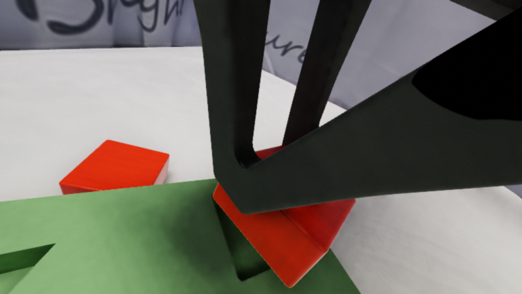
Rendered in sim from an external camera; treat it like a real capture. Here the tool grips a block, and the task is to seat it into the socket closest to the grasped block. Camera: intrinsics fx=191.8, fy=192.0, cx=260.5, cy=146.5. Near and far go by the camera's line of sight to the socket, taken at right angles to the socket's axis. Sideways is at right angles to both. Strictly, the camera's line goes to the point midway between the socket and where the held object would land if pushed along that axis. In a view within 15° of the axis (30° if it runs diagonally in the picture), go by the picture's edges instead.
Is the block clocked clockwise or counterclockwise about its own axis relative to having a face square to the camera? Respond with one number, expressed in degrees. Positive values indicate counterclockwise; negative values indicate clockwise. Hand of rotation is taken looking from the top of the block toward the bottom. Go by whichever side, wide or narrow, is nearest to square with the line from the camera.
-11.9
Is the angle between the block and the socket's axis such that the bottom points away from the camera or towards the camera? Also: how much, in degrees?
8.1° towards
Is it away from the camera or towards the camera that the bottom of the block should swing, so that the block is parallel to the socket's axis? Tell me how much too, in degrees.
8.1° away
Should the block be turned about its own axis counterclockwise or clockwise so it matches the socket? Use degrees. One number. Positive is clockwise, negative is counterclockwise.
19.6
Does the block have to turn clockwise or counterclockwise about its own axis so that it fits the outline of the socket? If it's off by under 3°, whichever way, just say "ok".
clockwise
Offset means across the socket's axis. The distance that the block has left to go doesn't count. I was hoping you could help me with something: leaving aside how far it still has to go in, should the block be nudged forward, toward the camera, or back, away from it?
back
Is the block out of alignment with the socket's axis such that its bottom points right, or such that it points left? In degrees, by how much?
1.1° left
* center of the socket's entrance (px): (262, 220)
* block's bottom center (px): (275, 214)
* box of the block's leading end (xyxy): [209, 172, 330, 292]
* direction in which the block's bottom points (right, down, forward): [-0.41, 0.80, 0.43]
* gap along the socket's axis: 16 mm
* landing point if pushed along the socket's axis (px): (260, 238)
